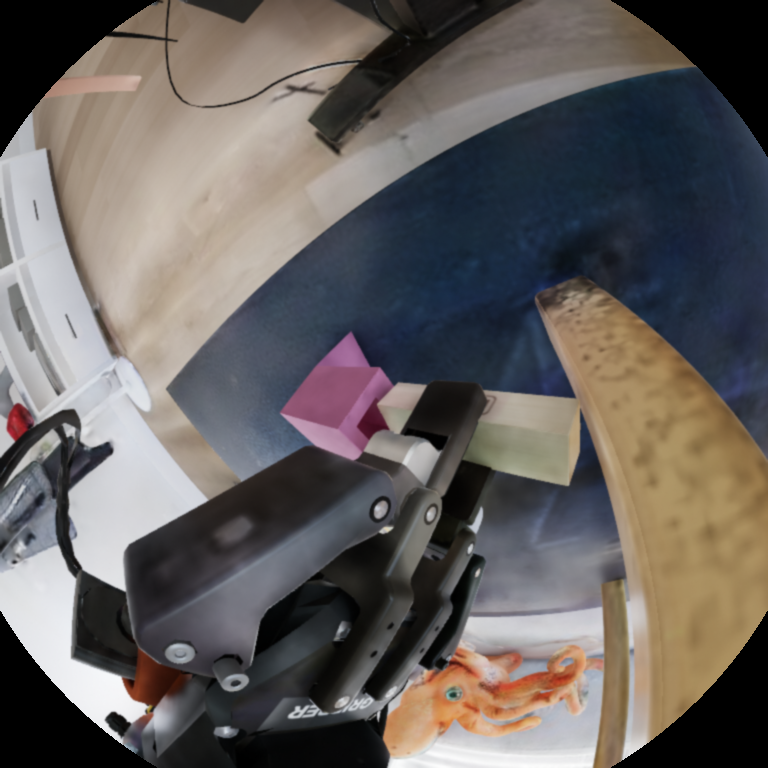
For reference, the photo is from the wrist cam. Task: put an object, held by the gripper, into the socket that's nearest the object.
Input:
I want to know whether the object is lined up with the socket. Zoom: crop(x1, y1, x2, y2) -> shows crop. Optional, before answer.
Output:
crop(280, 240, 590, 550)
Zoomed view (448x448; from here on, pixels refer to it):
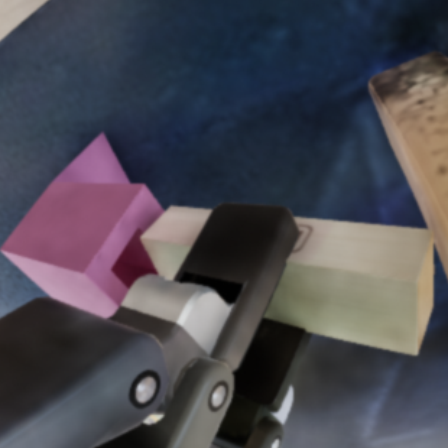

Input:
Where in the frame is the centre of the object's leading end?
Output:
(170, 251)

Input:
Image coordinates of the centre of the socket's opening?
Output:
(146, 272)

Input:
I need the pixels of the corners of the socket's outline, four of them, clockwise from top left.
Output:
(138, 226), (176, 274), (153, 314), (110, 269)

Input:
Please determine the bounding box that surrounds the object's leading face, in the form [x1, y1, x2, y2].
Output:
[138, 205, 197, 296]

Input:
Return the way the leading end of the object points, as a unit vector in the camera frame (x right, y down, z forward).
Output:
[-0.69, -0.07, 0.72]

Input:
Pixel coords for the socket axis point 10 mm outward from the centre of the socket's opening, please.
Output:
(170, 277)

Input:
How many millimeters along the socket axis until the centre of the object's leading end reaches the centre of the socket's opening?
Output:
6.0 mm

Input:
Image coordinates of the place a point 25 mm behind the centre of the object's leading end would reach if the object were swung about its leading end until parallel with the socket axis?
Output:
(239, 262)

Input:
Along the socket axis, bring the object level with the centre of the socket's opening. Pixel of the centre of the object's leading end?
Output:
(156, 249)

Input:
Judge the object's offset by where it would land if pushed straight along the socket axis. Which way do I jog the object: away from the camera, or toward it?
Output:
toward

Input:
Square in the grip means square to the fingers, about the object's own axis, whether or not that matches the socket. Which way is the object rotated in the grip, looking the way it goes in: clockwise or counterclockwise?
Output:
clockwise

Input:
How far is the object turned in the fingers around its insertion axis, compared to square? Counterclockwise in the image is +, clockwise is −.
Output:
-12°

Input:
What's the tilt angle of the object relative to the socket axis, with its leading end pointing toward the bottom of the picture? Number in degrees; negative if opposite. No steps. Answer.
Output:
-1

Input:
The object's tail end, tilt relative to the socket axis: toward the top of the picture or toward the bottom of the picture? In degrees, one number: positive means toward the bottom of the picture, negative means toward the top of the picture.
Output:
1

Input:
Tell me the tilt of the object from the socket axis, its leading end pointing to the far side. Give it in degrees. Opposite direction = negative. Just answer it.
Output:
1

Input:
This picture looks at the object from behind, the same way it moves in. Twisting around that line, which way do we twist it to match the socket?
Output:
Counterclockwise.

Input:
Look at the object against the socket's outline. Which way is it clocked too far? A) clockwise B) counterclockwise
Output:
A

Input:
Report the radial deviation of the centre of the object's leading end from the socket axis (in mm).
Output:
7.9
